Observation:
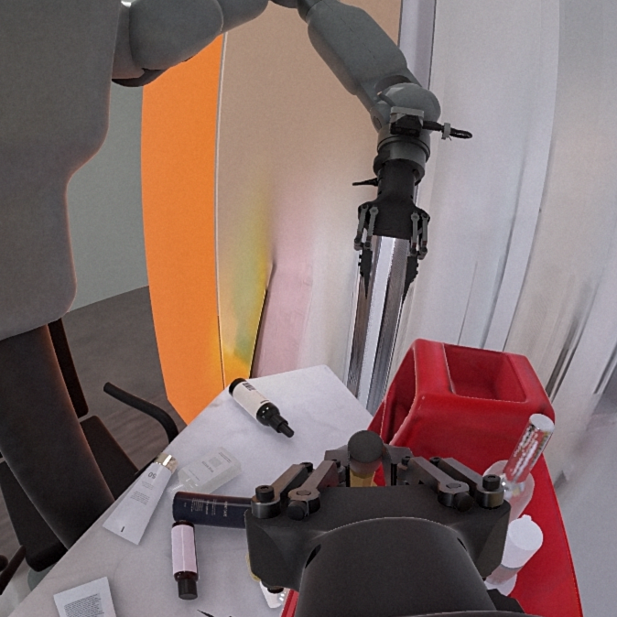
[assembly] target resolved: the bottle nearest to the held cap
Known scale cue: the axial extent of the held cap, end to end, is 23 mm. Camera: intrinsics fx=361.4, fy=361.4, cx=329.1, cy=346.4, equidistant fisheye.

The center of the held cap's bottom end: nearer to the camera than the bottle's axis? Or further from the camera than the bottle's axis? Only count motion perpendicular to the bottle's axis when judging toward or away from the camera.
Further

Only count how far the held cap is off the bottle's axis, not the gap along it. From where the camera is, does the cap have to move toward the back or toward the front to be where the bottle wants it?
front

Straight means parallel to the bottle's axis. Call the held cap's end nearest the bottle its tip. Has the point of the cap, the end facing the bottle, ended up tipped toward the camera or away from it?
Away from it

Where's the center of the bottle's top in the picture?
[362, 469]

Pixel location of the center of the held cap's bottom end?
[364, 459]

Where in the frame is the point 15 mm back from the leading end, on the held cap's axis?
[365, 450]

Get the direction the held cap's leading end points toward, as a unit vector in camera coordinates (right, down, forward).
[0.06, 0.62, 0.79]

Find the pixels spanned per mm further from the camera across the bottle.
1.1

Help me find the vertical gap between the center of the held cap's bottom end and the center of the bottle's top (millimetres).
6.7 mm

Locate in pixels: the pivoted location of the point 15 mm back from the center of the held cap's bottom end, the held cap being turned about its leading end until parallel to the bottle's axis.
[368, 442]

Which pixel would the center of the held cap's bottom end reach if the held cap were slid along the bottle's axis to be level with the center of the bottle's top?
[363, 465]
